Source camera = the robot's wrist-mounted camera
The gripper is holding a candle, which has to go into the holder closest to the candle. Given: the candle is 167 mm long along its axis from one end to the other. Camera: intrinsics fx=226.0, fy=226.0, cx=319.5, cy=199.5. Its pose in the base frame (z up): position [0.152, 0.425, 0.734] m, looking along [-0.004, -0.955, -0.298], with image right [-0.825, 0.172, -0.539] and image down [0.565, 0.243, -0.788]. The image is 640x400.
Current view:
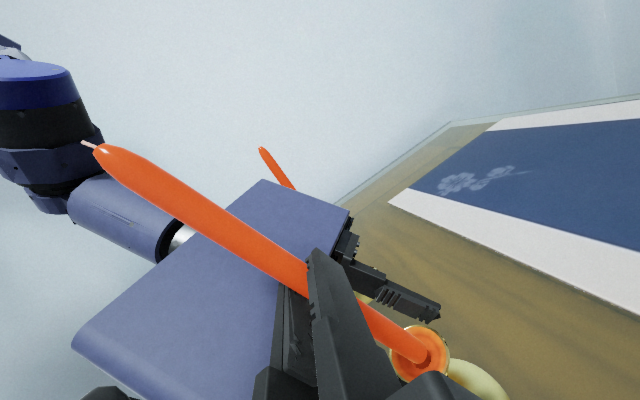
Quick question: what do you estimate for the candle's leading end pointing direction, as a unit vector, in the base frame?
[-0.25, -0.08, -0.96]
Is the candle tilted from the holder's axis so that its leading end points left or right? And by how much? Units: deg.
Right, 15°
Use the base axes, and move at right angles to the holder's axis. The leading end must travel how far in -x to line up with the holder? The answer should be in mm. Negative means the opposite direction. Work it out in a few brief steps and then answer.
Move right ≈ -0.7 mm, along [-1.00, -0.03, 0.00]
Move away from the camera ≈ 7.4 mm, along [0.03, -1.00, 0.00]
x: -0.7 × -1.0 + 7.4 × 0.03 = 0.9 mm
So: -0.9
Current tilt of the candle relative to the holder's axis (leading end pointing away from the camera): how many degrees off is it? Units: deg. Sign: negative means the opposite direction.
4
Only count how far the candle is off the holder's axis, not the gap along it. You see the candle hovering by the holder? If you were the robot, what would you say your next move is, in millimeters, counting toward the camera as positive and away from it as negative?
-7.4 mm
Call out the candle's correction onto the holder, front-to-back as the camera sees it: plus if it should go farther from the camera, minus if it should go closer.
+7.4 mm
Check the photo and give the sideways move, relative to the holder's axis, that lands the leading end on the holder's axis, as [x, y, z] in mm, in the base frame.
[0.9, -7.3, 0.0]
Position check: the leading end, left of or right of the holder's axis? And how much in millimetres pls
Right, 0.7 mm
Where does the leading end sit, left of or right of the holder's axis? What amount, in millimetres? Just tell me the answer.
Right, 0.7 mm
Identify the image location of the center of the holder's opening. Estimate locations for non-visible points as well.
(416, 352)
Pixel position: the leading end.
(418, 351)
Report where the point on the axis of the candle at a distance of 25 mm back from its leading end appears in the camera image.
(390, 334)
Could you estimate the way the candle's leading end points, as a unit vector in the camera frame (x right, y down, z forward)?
[0.71, 0.60, 0.36]
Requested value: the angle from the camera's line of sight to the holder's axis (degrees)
34°
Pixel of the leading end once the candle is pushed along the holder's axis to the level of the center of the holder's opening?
(425, 363)
